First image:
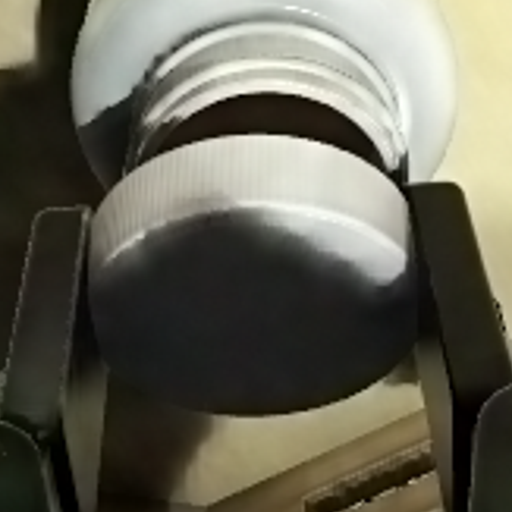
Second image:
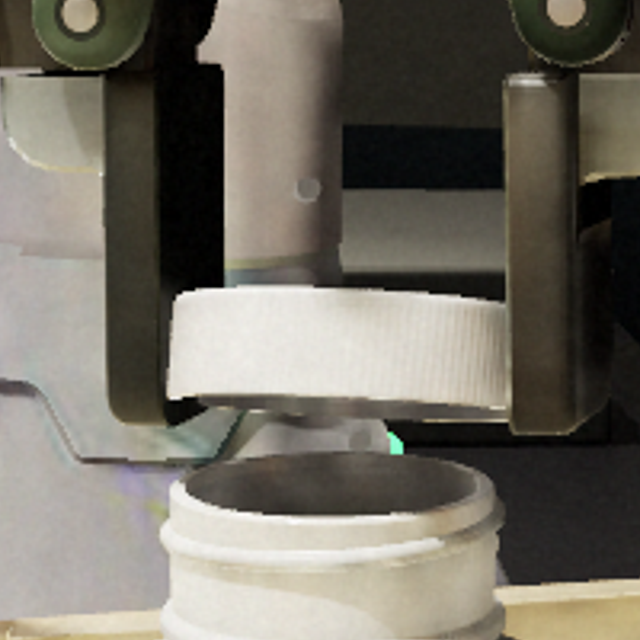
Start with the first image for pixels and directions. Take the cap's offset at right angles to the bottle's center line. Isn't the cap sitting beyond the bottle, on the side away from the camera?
Yes

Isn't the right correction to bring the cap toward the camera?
Yes

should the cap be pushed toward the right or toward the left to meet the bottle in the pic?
toward the right

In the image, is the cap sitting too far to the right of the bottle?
No

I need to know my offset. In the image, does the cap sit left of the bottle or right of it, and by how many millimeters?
Left of it, 2.0 mm

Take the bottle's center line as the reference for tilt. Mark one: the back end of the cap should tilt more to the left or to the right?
left

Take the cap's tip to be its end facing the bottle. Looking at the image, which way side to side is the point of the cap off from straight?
Left

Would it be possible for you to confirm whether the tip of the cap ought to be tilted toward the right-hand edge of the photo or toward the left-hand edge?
It ought to be tilted toward the right-hand edge.

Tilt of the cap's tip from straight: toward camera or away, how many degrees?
Toward, 14.7°

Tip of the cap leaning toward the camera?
Yes

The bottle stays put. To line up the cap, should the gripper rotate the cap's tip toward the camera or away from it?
Rotate the tip 14.7° away from the camera.
